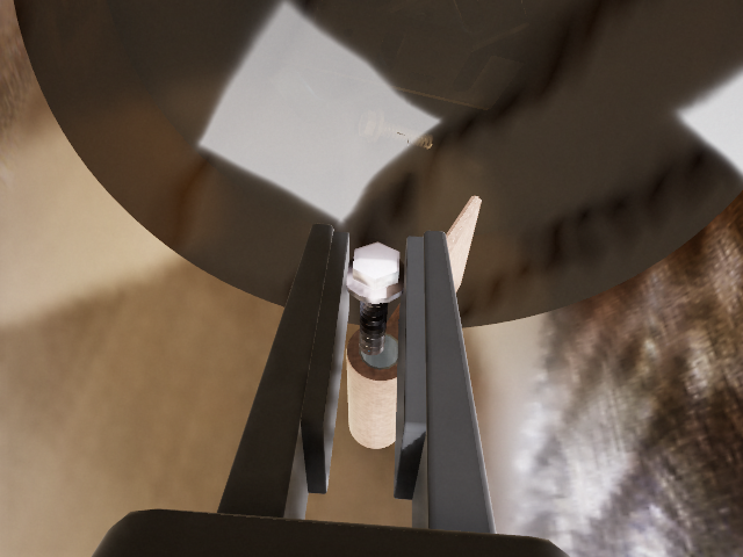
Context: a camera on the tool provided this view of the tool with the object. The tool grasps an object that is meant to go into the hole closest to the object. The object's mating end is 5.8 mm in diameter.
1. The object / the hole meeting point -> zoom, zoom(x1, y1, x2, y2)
zoom(290, 240, 430, 380)
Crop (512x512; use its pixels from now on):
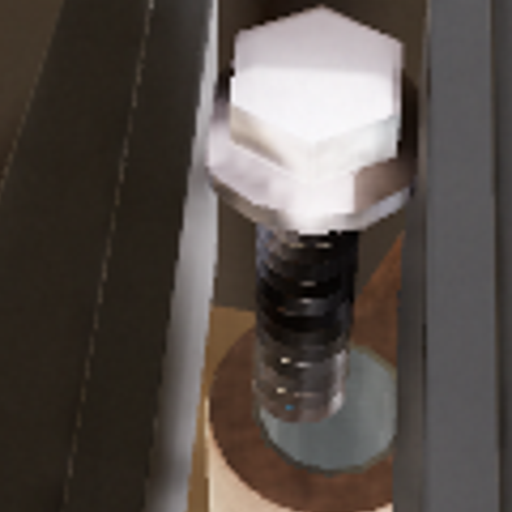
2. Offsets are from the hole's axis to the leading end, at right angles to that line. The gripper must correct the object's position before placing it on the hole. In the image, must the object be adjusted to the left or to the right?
To the right
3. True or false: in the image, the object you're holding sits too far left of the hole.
True
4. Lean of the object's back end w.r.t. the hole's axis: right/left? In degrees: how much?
0°
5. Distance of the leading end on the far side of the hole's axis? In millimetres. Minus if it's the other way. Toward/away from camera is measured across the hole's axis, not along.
-0.5
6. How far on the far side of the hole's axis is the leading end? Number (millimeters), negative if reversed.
-0.5
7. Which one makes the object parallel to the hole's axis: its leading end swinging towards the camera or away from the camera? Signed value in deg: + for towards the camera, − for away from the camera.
-5
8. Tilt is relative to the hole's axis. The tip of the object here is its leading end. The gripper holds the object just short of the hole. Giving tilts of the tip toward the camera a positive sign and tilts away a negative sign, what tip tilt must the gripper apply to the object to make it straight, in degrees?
-5°
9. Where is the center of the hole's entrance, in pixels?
[331, 406]
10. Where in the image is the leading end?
[299, 392]
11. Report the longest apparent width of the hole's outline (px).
141 px
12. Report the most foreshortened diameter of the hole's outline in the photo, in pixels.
121 px
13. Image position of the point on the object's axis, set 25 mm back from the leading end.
[315, 107]
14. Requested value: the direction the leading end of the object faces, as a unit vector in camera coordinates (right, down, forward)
[-0.03, 0.68, 0.73]
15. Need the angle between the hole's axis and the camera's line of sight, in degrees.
30°
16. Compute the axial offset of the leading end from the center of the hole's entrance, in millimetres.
2.3 mm
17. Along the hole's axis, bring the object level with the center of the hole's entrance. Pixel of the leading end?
[298, 411]
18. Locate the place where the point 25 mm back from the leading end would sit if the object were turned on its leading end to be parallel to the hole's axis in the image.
[309, 142]
